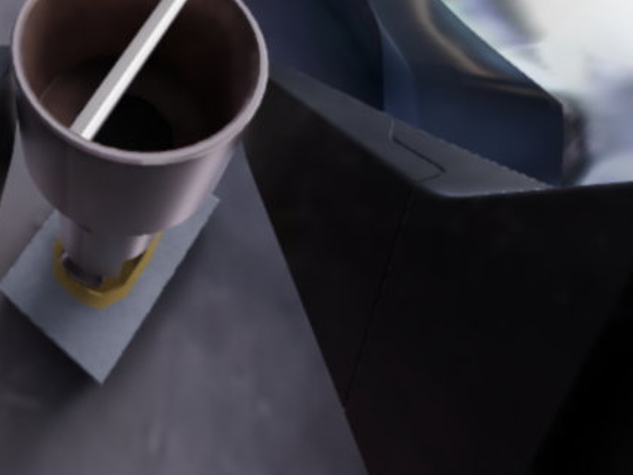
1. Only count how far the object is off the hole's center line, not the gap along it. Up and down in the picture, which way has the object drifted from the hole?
Up

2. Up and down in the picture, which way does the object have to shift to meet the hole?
Down

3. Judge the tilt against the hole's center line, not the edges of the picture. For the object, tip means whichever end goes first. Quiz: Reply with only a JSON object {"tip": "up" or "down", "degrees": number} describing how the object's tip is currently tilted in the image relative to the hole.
{"tip": "down", "degrees": 15.8}

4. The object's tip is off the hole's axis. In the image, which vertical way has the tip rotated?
Down

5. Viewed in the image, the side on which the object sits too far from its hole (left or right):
Left

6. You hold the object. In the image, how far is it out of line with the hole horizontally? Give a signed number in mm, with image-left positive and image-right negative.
+1.4 mm

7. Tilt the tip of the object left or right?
Right

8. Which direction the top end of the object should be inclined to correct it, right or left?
It should be inclined to the left.
